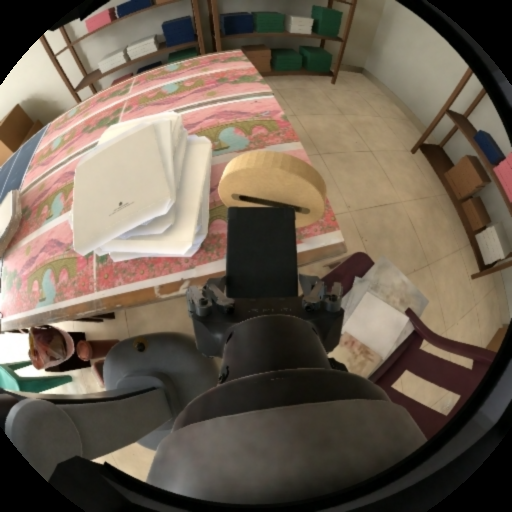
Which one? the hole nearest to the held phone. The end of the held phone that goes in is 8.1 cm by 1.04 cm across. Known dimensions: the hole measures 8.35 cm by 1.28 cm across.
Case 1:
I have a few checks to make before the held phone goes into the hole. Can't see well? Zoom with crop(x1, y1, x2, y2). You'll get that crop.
crop(160, 150, 340, 330)
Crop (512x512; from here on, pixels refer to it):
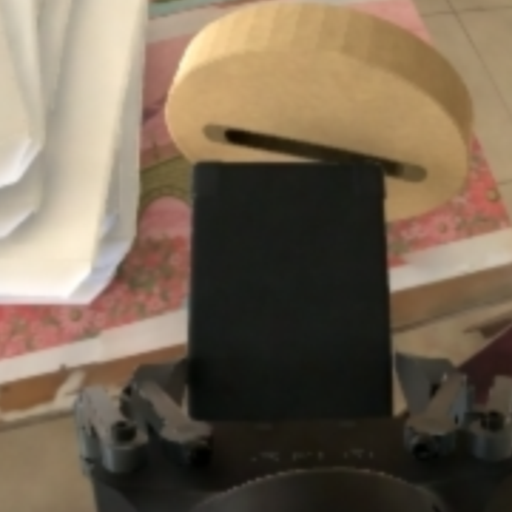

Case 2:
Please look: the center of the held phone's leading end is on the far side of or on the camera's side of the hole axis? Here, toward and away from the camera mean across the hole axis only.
camera's side

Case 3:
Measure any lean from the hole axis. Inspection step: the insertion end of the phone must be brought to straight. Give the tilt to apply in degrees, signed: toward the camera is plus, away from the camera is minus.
-3°

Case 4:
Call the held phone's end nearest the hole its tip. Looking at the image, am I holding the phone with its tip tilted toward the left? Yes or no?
Yes

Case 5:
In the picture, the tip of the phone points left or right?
left

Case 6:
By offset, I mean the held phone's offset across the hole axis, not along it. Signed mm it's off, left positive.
10.2 mm

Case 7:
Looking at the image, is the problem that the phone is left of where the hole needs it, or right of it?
It's left of it.

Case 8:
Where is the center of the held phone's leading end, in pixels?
[287, 161]

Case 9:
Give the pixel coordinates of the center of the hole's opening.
[314, 152]

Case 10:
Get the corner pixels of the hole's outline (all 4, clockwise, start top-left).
[223, 127], [407, 164], [402, 178], [225, 142]

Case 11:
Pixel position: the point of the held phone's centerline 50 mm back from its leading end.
[289, 276]

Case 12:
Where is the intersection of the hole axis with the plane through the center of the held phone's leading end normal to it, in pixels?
[307, 181]

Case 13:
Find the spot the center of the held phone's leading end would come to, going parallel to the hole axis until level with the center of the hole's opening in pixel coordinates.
[295, 132]
